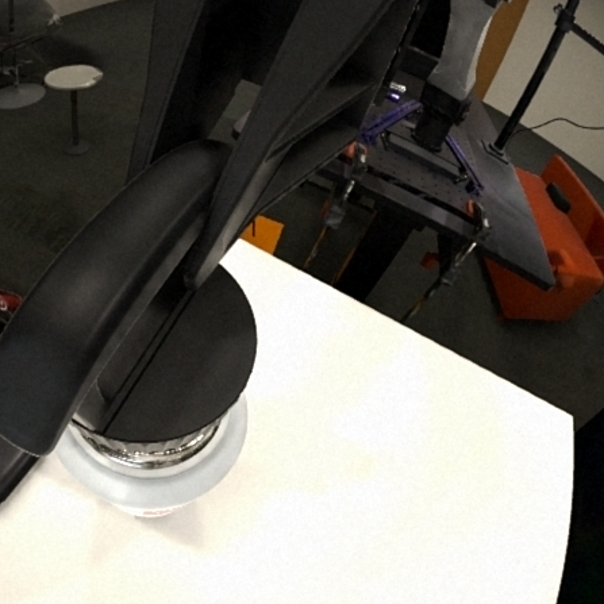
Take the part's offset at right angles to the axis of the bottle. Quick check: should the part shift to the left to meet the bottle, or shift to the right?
It should shift to the right.
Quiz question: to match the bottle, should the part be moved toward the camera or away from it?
Toward it
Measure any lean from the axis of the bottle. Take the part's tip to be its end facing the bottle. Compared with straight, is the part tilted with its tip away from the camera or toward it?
It's tilted with its tip away from the camera.
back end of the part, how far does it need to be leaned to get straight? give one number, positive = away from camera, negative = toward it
+2°
